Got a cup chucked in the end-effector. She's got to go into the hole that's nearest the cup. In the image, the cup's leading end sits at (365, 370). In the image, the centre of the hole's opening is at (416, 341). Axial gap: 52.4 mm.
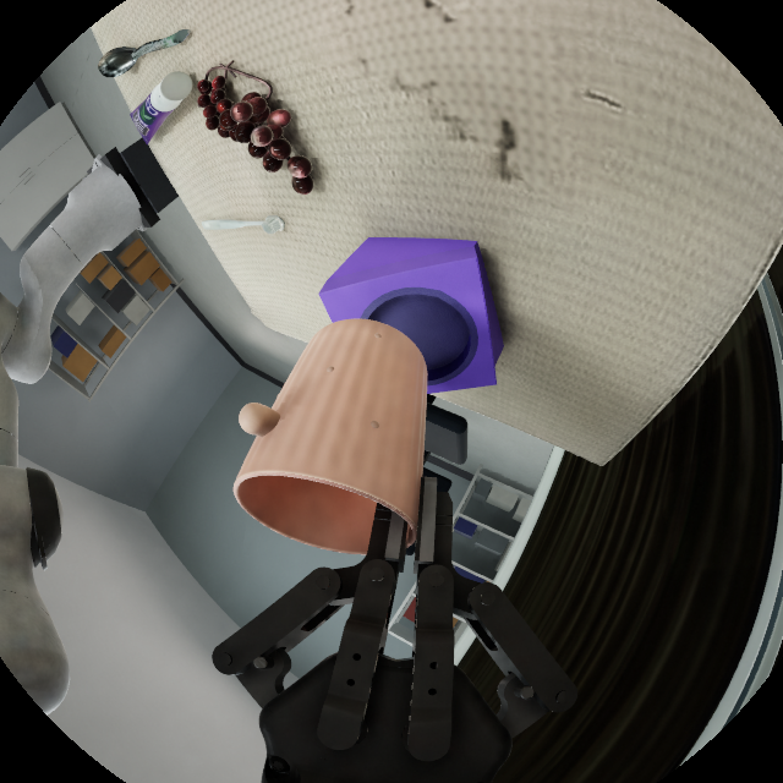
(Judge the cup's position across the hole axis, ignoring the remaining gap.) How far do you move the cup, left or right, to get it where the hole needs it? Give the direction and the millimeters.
30 mm right
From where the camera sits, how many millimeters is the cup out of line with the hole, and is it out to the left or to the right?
30 mm, to the left
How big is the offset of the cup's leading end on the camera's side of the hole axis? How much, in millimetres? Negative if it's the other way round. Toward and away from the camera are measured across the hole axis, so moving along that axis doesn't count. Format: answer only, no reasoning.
10
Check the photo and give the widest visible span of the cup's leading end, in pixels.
123 px
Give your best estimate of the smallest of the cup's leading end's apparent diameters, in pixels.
92 px
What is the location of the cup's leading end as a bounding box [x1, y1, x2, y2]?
[306, 317, 426, 412]
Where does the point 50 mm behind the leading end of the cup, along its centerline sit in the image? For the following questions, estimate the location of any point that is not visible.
(345, 436)
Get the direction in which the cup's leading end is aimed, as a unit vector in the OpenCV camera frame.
[0.13, -0.69, 0.71]
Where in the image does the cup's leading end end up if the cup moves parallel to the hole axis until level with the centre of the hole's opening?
(378, 322)
